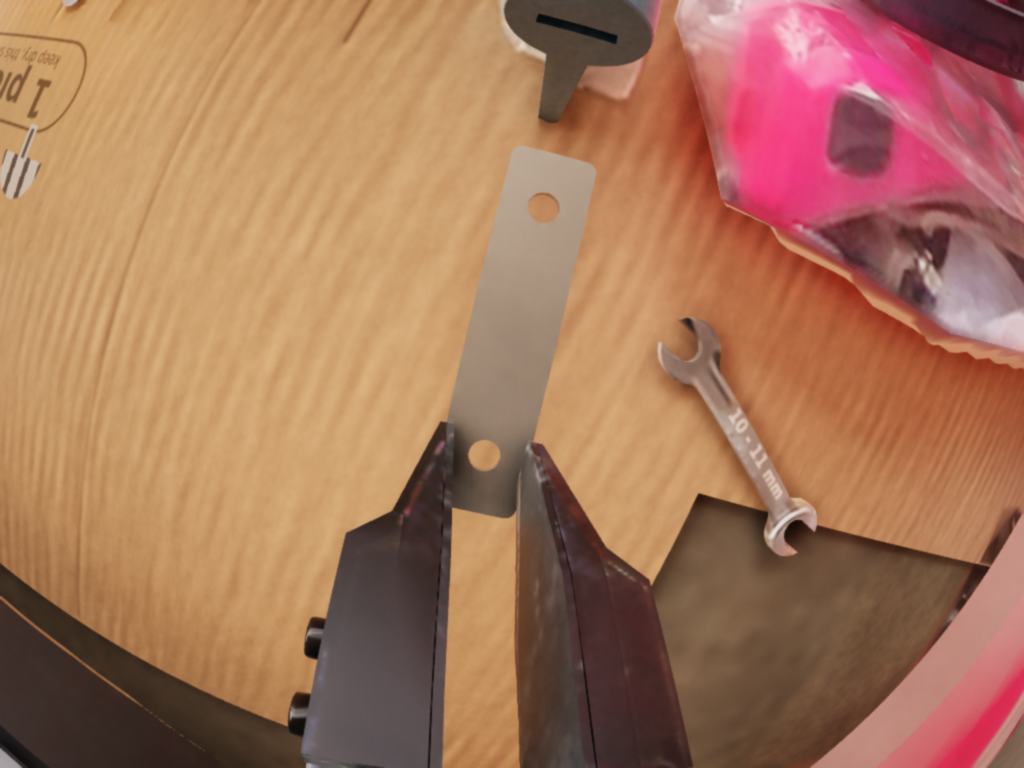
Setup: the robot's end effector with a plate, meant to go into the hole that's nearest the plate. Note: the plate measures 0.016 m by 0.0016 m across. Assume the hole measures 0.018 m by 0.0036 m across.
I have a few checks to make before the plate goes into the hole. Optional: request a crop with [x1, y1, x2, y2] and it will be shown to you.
[330, 0, 920, 590]
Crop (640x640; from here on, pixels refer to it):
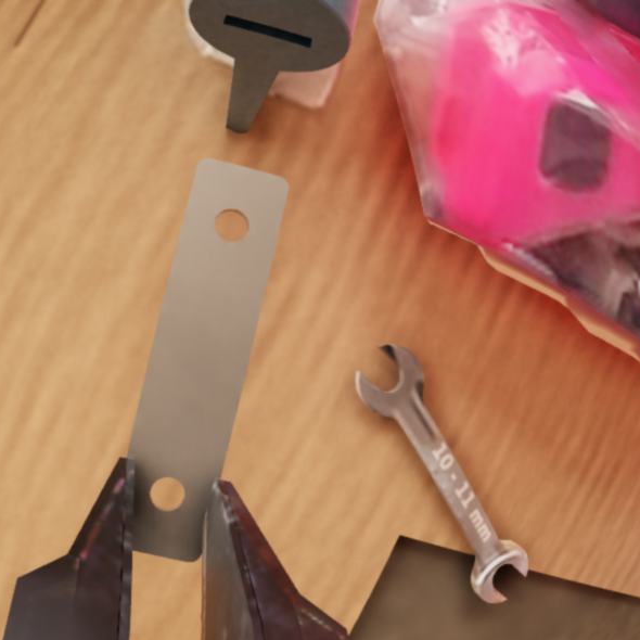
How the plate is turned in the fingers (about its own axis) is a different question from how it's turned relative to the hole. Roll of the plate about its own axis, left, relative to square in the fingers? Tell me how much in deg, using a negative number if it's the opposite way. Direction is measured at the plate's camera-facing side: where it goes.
6
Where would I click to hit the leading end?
(245, 168)
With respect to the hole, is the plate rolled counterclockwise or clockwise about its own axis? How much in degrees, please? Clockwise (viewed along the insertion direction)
0°
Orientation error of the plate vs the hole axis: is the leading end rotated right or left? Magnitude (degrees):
left, 1°
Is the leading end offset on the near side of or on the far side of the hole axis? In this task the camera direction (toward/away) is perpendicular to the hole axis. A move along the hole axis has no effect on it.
near side
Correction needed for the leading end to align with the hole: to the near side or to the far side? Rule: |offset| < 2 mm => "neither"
far side
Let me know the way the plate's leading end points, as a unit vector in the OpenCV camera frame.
[0.23, -0.97, -0.07]
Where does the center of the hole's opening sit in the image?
(268, 30)
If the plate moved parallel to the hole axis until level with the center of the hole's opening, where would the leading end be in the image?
(285, 20)
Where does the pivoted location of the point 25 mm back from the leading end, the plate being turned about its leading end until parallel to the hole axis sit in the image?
(208, 306)
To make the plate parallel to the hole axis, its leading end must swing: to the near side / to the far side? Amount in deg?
near side, 4°
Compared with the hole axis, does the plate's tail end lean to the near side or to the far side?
near side
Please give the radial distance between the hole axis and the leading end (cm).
0.58 cm
